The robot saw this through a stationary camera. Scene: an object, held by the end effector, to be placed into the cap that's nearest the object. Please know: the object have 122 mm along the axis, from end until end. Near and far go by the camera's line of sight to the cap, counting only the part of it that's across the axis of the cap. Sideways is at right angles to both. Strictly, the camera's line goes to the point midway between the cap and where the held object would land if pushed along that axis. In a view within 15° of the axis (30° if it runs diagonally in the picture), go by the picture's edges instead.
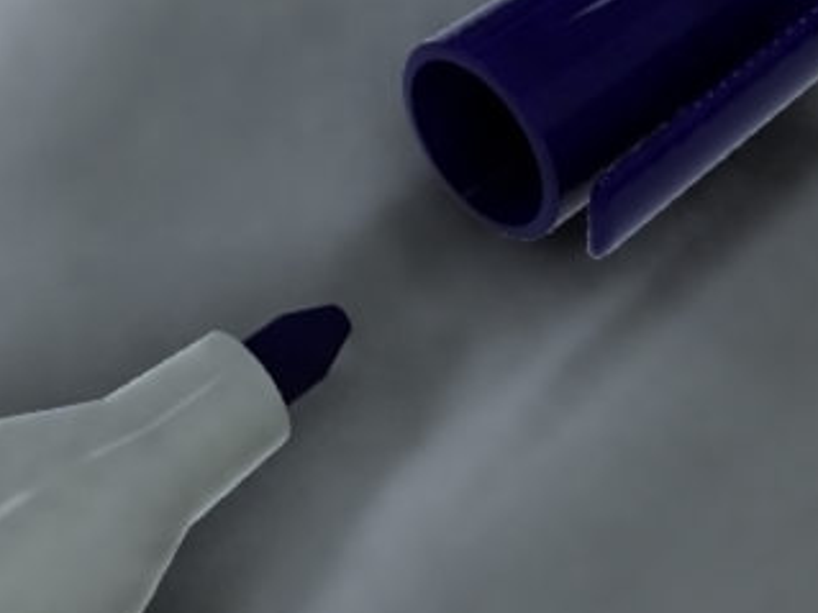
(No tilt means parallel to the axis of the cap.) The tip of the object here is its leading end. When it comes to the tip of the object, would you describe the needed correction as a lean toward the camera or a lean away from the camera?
Toward
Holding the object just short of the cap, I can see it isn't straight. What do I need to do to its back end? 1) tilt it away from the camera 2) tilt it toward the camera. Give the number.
1
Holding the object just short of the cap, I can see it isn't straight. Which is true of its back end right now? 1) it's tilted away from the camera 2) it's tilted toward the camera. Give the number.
2
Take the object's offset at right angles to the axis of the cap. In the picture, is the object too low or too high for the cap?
It's too low in the picture.
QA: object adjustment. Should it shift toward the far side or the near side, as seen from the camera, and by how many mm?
Far side, 6 mm
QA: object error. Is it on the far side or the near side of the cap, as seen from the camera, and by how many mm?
Near side, 6 mm
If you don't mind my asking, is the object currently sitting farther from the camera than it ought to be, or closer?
closer
